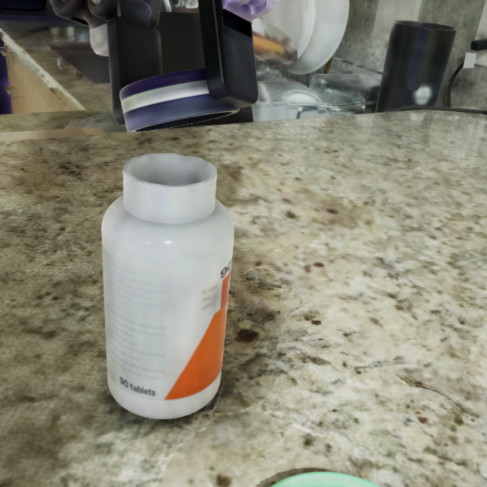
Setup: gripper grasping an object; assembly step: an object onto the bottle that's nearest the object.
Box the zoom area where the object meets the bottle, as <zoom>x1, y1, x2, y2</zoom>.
<zoom>80, 30, 280, 230</zoom>
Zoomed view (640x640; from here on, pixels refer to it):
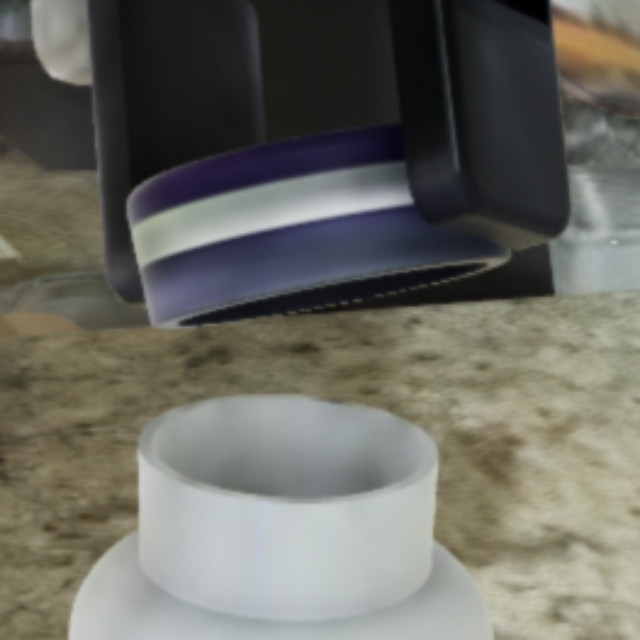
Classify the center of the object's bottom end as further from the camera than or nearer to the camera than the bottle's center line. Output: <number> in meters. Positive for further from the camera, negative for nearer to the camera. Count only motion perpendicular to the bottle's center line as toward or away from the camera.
0.0002
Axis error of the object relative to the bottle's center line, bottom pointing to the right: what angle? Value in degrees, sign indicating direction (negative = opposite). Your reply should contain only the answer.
14
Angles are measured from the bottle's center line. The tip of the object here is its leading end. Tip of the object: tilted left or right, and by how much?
Right by 14°
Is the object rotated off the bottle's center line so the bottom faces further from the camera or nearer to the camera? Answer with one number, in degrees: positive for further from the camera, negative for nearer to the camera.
-20
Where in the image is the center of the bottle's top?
(290, 444)
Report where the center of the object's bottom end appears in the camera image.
(333, 295)
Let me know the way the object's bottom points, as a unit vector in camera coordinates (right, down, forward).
[0.19, 0.97, 0.18]
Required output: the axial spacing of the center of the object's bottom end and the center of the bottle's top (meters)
0.0177 m
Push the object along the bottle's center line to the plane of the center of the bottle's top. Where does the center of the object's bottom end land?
(328, 446)
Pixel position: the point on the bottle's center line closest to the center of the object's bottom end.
(294, 293)
